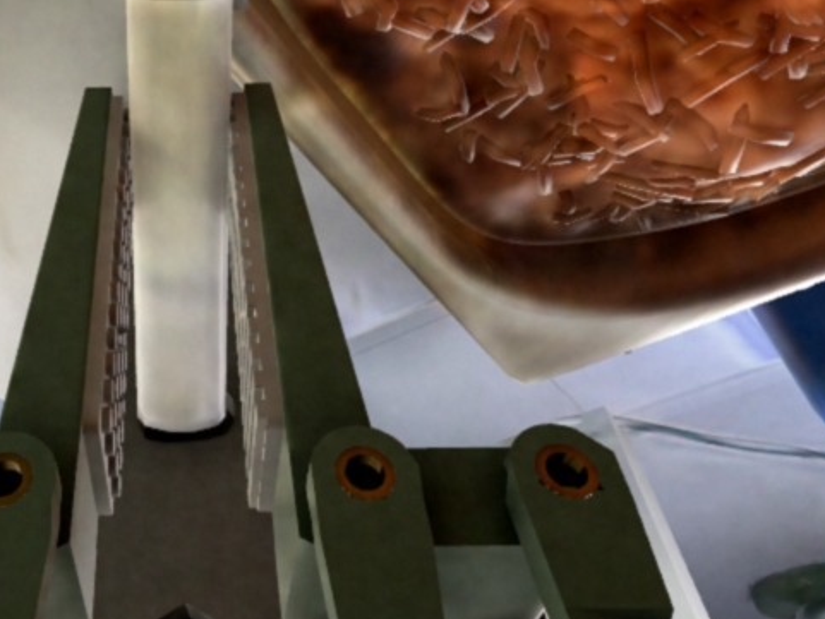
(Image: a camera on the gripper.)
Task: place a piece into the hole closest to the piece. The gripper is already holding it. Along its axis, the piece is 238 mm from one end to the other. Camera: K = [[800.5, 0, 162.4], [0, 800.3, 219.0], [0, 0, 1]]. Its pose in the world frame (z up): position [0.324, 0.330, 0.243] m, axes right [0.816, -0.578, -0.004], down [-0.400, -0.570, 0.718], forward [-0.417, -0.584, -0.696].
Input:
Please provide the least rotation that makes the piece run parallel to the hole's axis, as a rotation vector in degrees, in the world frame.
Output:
[3, -2, 7]

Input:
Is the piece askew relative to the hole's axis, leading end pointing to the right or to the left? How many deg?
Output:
left, 7 degrees

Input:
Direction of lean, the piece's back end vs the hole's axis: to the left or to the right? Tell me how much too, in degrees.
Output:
right, 7 degrees

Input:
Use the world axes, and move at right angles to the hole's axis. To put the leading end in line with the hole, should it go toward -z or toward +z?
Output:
-z

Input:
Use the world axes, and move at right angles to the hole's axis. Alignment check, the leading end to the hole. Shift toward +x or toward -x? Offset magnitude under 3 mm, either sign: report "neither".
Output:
neither

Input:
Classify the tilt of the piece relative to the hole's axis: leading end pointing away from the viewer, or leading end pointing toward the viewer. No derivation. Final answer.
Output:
toward

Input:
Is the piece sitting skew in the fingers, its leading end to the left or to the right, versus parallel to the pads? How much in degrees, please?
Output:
left, 1 degree

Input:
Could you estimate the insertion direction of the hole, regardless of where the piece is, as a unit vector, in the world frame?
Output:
[-0.46, -0.89, 0.00]

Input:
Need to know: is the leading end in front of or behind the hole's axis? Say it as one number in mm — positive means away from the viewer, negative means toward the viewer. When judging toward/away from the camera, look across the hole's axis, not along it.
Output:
-8

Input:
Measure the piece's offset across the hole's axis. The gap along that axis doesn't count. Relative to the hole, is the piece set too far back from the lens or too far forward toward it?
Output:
Too far forward toward the lens, 8 mm.

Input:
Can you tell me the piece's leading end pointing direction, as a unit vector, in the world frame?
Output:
[-0.56, -0.83, 0.06]
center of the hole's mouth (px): (185, 413)
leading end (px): (181, 419)
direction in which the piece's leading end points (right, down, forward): [0.02, 0.74, 0.67]
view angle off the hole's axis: 31 degrees
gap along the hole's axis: 11 mm
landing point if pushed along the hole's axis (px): (186, 440)
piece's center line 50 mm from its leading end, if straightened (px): (152, 297)
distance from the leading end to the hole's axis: 8 mm
